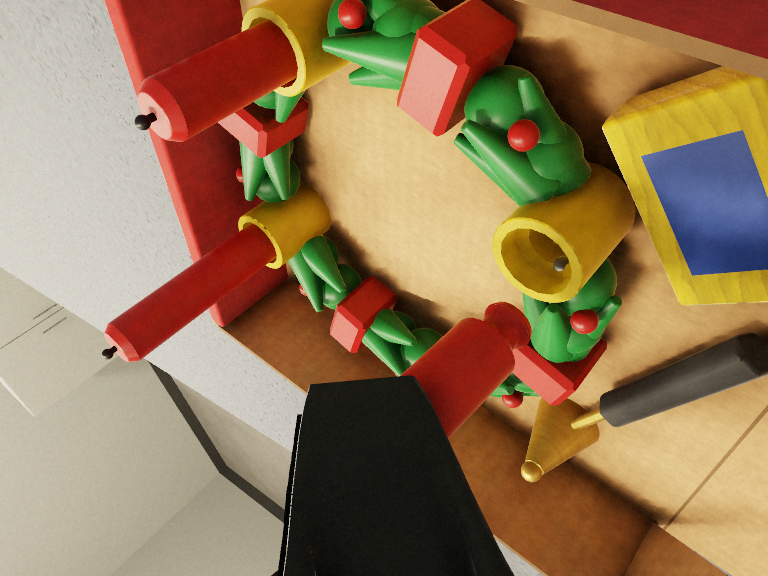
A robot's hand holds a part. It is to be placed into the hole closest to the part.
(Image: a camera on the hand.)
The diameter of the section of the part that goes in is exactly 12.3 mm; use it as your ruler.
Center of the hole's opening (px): (535, 262)
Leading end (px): (511, 320)
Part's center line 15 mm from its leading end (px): (471, 360)
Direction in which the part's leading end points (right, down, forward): [0.69, -0.55, 0.47]
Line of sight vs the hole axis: 48 degrees
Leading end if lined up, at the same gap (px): (503, 295)
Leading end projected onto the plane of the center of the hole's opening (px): (542, 286)
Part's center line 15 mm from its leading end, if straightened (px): (474, 362)
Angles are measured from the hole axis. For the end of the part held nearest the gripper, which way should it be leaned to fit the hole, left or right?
right
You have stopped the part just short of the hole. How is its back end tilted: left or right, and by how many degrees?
Left, 3°
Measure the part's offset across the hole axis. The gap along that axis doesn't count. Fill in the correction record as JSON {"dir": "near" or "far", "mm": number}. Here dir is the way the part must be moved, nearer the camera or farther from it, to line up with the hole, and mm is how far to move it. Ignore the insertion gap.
{"dir": "near", "mm": 5.0}
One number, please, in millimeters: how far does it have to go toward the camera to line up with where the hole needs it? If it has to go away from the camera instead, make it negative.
+5.0 mm
